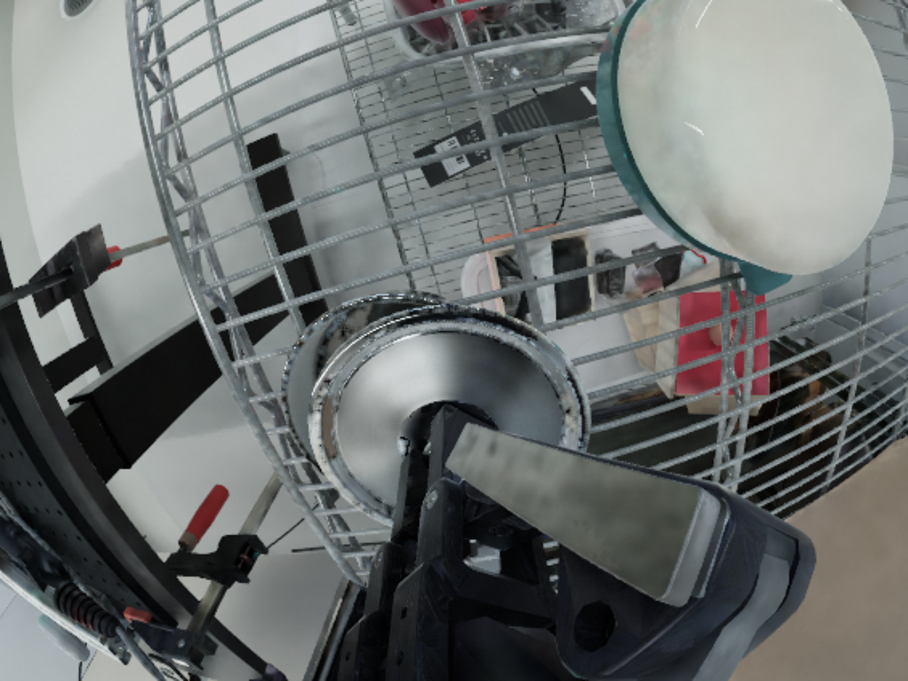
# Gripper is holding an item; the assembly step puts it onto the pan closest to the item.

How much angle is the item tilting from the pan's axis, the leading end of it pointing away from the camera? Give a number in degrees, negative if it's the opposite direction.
-0.3
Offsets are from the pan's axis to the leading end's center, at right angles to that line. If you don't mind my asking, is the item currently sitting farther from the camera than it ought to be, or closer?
closer
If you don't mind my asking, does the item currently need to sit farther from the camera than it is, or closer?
farther
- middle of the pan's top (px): [400, 419]
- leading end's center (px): [449, 437]
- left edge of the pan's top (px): [279, 399]
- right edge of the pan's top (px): [525, 433]
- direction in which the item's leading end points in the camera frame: [-0.03, -0.35, 0.94]
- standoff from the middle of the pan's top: 15.1 mm
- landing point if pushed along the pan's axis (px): [449, 415]
